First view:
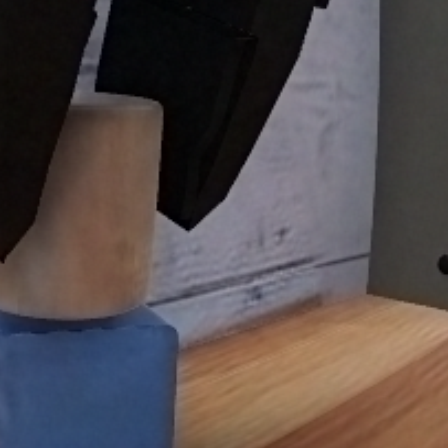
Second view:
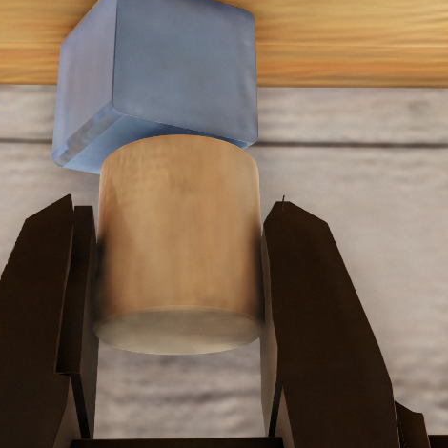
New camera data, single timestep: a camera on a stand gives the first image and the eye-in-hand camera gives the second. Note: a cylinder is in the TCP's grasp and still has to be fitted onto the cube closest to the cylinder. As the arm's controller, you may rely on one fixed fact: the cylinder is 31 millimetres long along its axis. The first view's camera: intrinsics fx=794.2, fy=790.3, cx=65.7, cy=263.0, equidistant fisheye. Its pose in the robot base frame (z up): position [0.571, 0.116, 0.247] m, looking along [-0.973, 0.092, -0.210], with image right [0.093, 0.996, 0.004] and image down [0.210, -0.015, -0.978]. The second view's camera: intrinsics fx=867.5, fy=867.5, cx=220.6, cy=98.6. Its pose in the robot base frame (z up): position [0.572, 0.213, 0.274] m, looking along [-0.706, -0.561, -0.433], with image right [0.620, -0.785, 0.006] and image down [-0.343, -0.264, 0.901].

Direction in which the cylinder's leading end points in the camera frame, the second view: [-0.02, -0.86, 0.50]
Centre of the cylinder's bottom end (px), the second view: [179, 168]
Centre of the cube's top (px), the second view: [152, 155]
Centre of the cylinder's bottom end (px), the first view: [57, 290]
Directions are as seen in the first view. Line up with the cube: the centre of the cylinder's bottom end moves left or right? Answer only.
Right
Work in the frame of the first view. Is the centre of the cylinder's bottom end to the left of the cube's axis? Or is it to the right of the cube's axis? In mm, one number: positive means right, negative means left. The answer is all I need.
-1.1
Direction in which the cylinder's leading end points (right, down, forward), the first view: [-0.05, 0.96, 0.28]
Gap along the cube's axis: 4.3 mm
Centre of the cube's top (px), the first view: [64, 305]
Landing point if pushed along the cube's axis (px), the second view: [180, 147]
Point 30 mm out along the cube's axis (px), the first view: [65, 125]
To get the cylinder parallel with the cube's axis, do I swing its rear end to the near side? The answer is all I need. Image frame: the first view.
No
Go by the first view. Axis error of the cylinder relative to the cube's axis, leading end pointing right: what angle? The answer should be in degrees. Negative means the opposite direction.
-2
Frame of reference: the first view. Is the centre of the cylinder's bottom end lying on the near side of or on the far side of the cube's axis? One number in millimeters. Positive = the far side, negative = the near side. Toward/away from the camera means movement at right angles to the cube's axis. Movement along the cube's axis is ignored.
-6.7
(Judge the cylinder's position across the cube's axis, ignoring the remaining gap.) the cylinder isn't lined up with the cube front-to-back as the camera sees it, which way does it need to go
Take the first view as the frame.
back, away from the camera
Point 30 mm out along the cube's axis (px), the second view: [147, 314]
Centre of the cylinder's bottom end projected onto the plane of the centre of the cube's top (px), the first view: [57, 316]
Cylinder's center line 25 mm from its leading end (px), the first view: [65, 132]
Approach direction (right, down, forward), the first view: [0.00, 0.98, 0.21]
